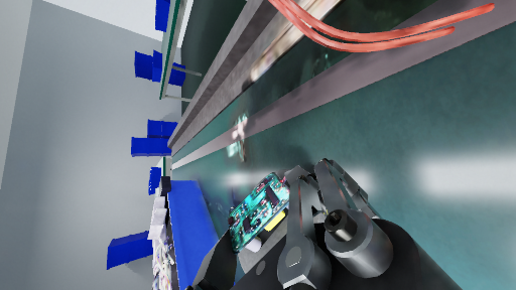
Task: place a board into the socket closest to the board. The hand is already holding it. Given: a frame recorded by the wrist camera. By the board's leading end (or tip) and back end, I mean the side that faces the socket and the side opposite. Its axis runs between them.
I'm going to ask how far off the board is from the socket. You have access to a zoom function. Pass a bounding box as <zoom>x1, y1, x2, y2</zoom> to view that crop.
<zoom>220, 150, 350, 280</zoom>
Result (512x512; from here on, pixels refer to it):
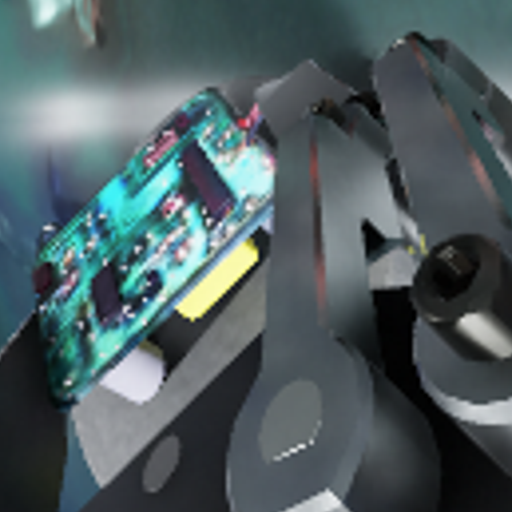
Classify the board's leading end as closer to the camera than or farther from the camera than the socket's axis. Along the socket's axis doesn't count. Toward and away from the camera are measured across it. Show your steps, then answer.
Leading end at (206, 272), socket at (198, 262)
Gap along the axis ≈ 7.2 mm
Pushed straight in, it lands at (227, 282)
Its miss has a component of 33.9 px closer to the camera
Scale that way ≈ 2.99 px/mm
Offset = 33.9 / 2.99 = 11.3 mm
Answer: closer
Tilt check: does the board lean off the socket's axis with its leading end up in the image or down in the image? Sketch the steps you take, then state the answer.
Leading end at (206, 272)
20 mm back along its center line: (148, 229)
If it were straight, that would be at (142, 242)
The difference has a component of 14.2 px up in the image
At about 5.03 px/mm, that's 14.2 / 5.03 = 2.8 mm
Its back end leans asin(2.8 / 20) = 8° that way, so its leading end points down in the image
Answer: down
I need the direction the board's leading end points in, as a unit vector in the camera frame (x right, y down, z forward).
[0.66, 0.64, 0.39]
